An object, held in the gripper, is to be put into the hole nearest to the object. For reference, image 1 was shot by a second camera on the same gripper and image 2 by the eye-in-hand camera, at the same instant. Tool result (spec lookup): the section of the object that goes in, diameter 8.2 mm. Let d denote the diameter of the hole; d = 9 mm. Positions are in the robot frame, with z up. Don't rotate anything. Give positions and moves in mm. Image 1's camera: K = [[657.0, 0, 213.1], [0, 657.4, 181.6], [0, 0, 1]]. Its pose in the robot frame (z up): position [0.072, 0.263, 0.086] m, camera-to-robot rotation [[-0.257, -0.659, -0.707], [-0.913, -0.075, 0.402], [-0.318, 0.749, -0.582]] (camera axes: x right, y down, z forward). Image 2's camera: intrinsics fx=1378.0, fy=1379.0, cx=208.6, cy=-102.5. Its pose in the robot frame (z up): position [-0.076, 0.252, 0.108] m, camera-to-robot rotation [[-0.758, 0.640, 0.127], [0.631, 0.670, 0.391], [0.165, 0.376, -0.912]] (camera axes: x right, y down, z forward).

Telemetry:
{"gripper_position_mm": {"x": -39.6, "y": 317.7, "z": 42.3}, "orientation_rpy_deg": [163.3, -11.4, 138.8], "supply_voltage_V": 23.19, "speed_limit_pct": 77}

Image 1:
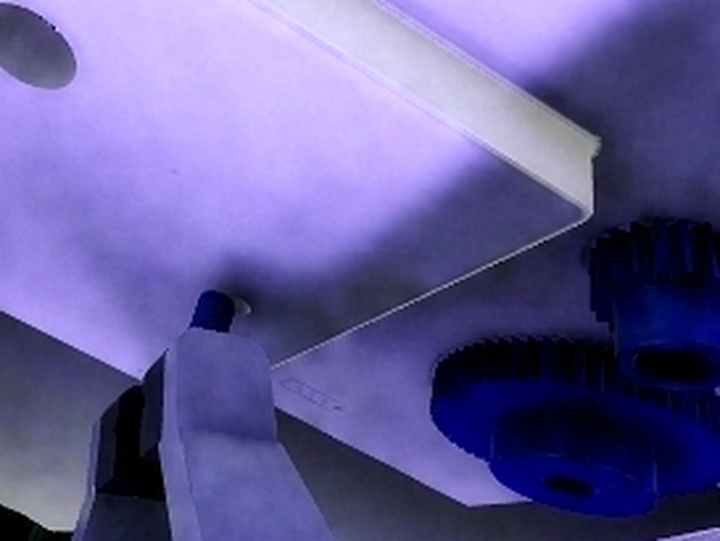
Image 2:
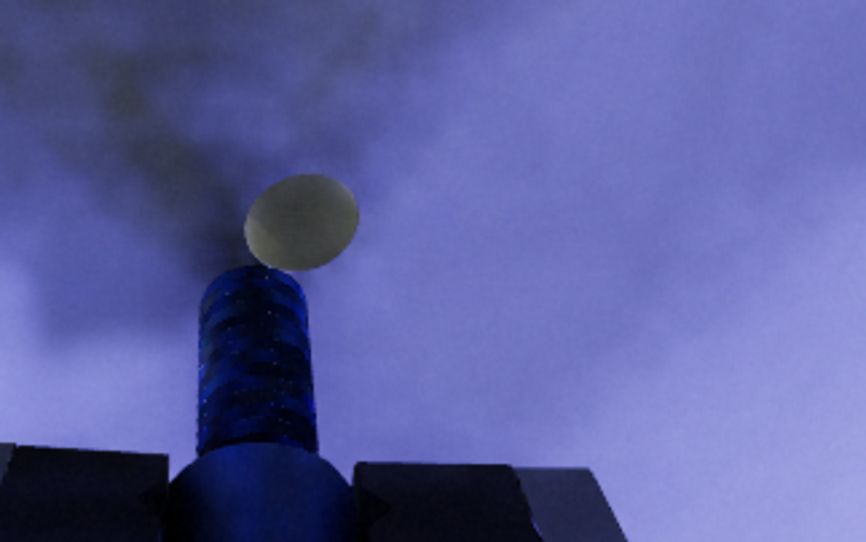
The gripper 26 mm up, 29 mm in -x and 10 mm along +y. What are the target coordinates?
{"x": -68.6, "y": 327.7, "z": 68.3}
